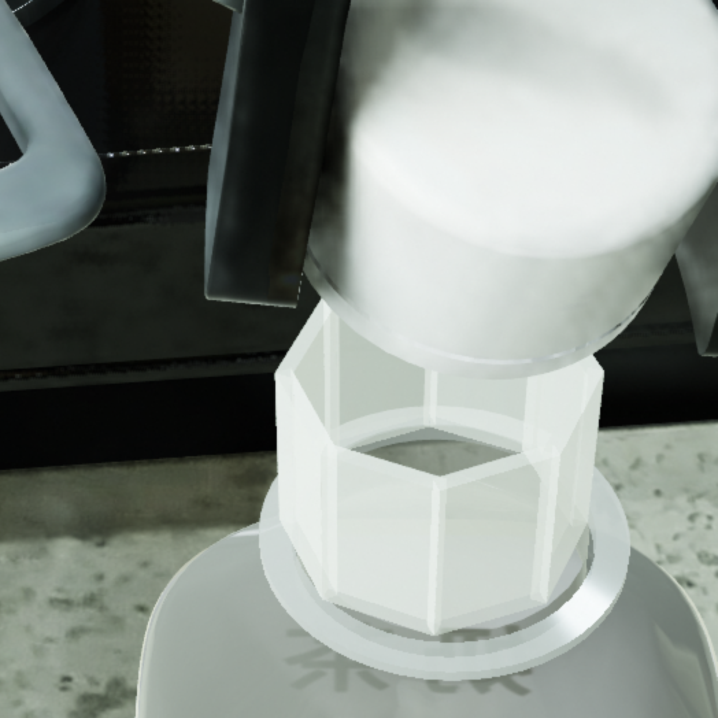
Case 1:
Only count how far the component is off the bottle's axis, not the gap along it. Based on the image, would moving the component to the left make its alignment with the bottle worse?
No
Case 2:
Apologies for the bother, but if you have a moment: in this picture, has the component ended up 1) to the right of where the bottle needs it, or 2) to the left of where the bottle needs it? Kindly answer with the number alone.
1
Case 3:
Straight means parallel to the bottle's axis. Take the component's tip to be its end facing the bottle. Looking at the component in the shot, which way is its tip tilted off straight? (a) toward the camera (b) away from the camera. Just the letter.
b
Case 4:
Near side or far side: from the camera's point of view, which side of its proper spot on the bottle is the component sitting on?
Far side
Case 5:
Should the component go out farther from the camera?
No
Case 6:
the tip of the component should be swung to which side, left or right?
right
